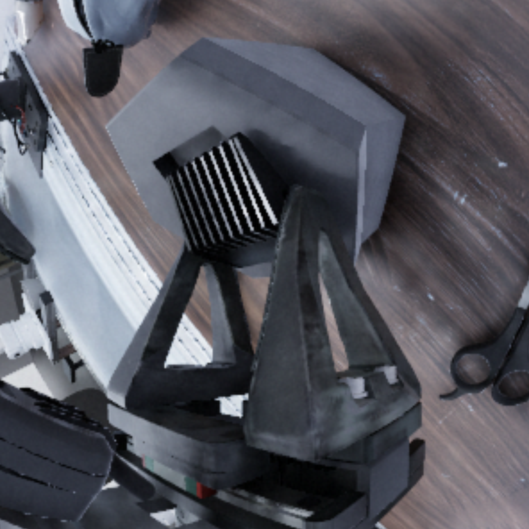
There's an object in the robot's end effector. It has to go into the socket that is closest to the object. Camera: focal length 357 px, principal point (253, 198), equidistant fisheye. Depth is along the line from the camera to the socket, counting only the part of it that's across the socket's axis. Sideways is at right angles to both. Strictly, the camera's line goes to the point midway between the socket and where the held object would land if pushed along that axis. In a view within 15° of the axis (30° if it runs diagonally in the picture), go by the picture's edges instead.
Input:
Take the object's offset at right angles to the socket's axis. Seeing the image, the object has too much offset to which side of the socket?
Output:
The right

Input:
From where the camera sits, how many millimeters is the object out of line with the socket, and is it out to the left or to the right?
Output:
9 mm, to the right

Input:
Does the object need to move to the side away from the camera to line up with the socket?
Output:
Yes

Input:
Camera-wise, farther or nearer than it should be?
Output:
Nearer

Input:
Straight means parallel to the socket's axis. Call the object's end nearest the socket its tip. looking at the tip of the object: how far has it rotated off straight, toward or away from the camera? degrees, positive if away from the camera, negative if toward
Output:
+6°

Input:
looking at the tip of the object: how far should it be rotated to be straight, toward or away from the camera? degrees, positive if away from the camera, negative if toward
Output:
-6°
